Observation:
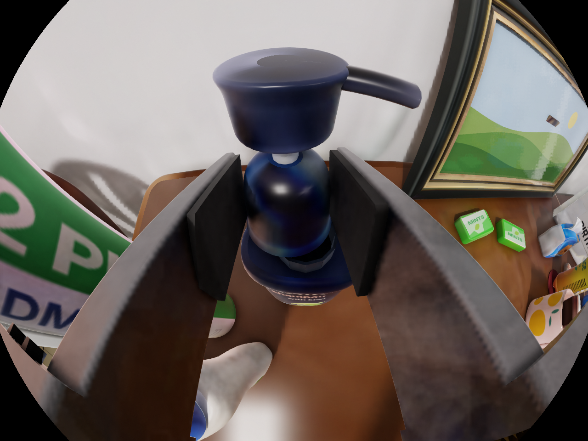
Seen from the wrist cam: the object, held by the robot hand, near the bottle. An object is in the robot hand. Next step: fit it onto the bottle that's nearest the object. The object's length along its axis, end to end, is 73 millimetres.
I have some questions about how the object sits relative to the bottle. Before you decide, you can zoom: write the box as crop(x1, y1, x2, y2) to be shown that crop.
crop(0, 0, 360, 360)
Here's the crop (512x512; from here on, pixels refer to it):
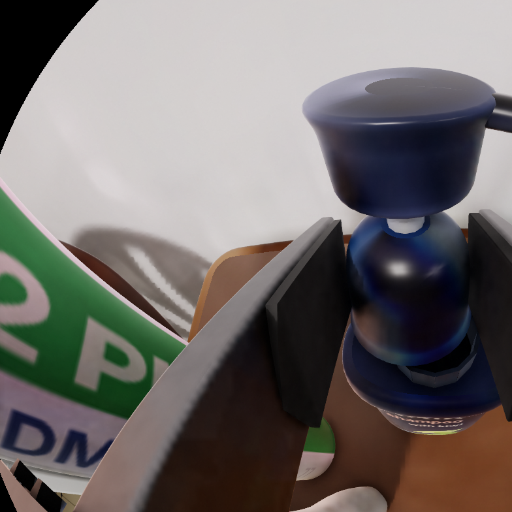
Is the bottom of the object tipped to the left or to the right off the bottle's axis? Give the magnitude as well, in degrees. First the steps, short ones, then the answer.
Bottom at (410, 309)
50 mm back along its center line: (403, 185)
If it were straight, that would be at (397, 199)
The difference has a component of 6.7 px to the right
At about 4.74 px/mm, that's 6.7 / 4.74 = 1.4 mm
Its upper end leans asin(1.4 / 50) = 2° that way, so its bottom points to the left
So: 2° left
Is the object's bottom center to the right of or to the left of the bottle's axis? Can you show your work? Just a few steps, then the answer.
Bottom at (410, 309), bottle at (434, 330)
Gap along the axis ≈ 2.9 mm
Pushed straight on, it lands at (410, 312)
Its miss has a component of 22.8 px to the left
Scale that way ≈ 2.9 px/mm
Offset = 22.8 / 2.9 = 7.9 mm
So: Left
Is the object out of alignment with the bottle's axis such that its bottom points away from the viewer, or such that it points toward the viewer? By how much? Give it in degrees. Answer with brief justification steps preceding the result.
Bottom at (410, 309)
50 mm back along its center line: (403, 185)
If it were straight, that would be at (397, 199)
The difference has a component of 14.3 px away from the viewer
At about 3.04 px/mm, that's 14.3 / 3.04 = 4.7 mm
Its upper end leans asin(4.7 / 50) = 5° that way, so its bottom points toward the viewer
So: 5° toward
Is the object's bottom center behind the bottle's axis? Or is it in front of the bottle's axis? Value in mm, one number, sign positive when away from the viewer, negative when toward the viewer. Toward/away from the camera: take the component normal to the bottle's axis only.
7.3
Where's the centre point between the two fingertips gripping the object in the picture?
(407, 259)
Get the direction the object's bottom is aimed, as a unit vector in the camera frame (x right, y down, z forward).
[0.01, 0.52, 0.85]
